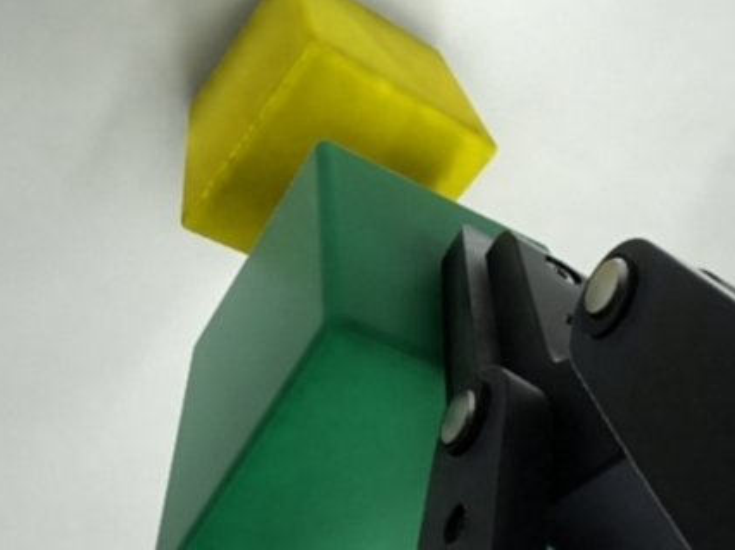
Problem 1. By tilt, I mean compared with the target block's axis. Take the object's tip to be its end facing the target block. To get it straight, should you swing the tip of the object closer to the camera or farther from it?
closer

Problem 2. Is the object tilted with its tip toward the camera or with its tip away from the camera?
It's tilted 8° with its tip away from the camera.

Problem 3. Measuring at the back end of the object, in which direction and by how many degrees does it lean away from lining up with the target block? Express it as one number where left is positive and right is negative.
+4°

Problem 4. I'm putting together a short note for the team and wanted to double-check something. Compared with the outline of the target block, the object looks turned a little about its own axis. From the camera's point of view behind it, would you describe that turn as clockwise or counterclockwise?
Counterclockwise

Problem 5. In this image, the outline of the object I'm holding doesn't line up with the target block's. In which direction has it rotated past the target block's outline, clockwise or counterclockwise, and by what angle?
Counterclockwise, 5°.

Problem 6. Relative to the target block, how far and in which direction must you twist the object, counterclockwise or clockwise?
Twist it 5° clockwise.

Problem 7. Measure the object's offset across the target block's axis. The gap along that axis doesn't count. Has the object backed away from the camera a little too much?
Yes

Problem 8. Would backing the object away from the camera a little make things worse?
Yes

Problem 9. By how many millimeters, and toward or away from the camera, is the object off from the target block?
9.5 mm away from the camera.
